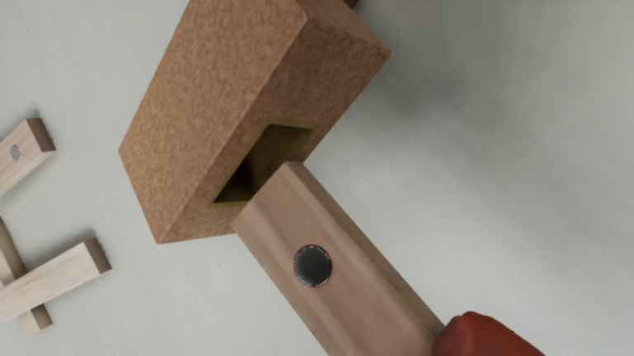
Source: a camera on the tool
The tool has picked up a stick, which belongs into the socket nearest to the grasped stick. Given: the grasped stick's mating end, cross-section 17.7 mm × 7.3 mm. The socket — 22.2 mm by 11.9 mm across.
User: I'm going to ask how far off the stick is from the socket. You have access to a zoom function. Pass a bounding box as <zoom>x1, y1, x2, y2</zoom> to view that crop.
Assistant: <zoom>100, 16, 440, 356</zoom>
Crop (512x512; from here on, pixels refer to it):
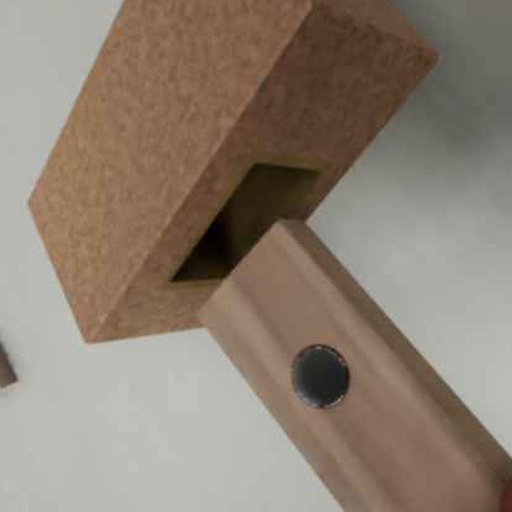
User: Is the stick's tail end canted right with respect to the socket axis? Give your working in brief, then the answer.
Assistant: Leading end at (248, 265)
30 mm back along its center line: (399, 450)
If it were straight, that would be at (370, 471)
The difference has a component of 36.0 px right
At about 8.73 px/mm, that's 36.0 / 8.73 = 4.1 mm
Its tail end leans asin(4.1 / 30) = 8° that way, so its leading end points left
So: yes
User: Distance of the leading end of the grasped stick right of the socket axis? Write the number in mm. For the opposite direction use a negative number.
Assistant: -2.1
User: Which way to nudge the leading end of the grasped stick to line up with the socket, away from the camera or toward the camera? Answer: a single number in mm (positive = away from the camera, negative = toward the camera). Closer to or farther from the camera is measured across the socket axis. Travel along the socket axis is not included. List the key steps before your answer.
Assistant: Leading end at (248, 265), socket at (244, 227)
Gap along the axis ≈ 4.0 mm
Pushed straight in, it lands at (235, 243)
Its miss has a component of 9.1 px away from the camera
Scale that way ≈ 3.72 px/mm
Offset = 9.1 / 3.72 = 2.4 mm
So: -2.4
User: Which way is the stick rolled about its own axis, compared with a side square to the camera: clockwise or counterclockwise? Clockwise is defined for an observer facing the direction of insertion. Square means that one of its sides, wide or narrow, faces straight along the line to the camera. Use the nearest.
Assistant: counterclockwise
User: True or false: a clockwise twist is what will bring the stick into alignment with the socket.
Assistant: False
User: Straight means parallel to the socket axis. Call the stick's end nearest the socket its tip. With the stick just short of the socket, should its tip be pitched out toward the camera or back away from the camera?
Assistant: Back away from the camera
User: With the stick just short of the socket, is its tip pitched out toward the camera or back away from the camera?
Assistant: Out toward the camera
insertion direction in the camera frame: [-0.51, -0.75, 0.42]
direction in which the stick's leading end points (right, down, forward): [-0.63, -0.72, 0.29]
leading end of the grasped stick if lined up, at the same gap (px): (258, 250)
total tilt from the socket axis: 10°
